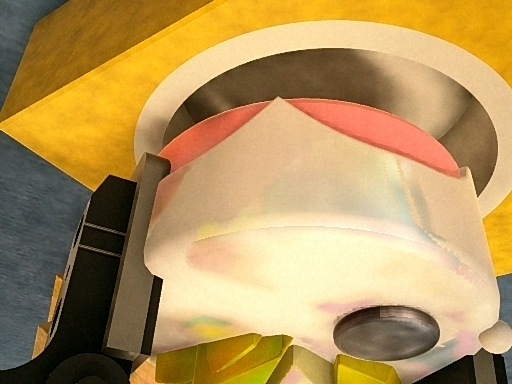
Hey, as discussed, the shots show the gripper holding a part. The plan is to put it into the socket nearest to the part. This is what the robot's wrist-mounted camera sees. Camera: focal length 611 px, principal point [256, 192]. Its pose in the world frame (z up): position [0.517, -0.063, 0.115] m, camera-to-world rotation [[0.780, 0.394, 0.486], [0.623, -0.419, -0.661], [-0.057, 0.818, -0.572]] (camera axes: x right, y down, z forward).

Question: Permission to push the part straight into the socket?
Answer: No. Swing the part's back end 3° farther from the camera, pivoting on its leading end. Shift the part 5.2 mm right and 1.6 mm closer to the camera. Then push it straight in.

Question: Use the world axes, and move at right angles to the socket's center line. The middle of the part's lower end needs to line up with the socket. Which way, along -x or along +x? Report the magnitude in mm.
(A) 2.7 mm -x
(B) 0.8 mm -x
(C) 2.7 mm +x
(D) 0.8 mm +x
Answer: C

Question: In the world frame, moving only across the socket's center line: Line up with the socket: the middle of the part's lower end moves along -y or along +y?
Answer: +y

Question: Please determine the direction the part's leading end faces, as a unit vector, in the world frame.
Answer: [0.01, -0.05, -1.00]

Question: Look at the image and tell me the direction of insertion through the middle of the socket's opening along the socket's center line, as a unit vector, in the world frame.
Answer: [0.00, 0.00, -1.00]

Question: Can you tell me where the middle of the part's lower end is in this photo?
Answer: [300, 208]

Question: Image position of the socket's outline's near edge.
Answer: [328, 47]

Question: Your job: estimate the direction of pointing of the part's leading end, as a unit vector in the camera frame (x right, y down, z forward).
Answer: [0.03, -0.79, 0.61]

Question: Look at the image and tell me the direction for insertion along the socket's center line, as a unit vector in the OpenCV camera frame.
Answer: [0.06, -0.82, 0.57]

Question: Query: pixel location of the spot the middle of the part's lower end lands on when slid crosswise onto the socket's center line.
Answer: [325, 204]

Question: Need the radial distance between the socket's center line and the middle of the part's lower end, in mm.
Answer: 5.5 mm
